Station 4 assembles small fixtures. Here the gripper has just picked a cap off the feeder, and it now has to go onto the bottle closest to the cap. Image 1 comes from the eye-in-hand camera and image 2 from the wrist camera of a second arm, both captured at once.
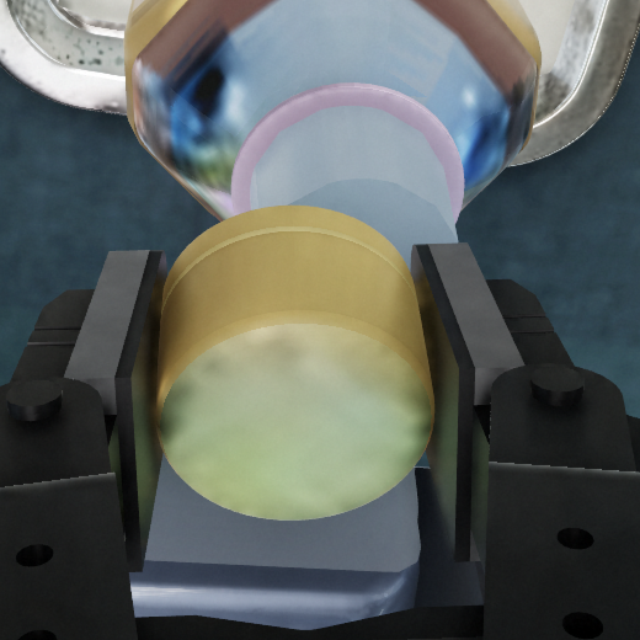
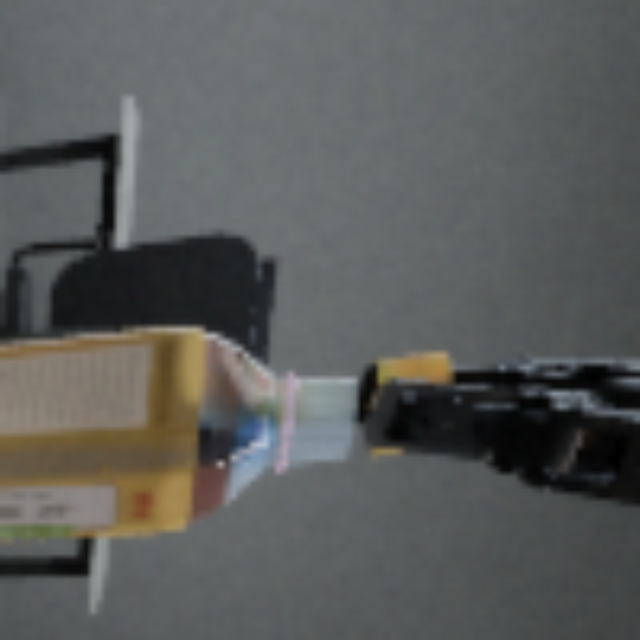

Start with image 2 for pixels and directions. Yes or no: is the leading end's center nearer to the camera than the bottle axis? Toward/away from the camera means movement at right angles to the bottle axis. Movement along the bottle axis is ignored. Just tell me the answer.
No
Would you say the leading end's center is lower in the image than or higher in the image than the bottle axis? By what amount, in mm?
2.4 mm higher
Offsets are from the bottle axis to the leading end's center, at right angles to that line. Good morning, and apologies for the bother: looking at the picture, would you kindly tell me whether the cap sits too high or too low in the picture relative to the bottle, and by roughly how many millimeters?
Too high, by 2.4 mm
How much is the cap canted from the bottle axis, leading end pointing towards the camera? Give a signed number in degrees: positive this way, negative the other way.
-1.7
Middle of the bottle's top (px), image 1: (358, 268)
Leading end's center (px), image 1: (289, 307)
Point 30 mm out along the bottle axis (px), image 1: (376, 418)
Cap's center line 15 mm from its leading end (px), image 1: (293, 391)
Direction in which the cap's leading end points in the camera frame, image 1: [-0.05, -0.53, 0.85]
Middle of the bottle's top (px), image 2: (350, 418)
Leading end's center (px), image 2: (372, 409)
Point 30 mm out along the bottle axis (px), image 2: (451, 411)
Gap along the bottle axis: 7.7 mm
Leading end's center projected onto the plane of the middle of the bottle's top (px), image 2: (347, 411)
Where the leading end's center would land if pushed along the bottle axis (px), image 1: (288, 273)
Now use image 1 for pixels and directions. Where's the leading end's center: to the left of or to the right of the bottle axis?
Left
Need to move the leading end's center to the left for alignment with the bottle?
No
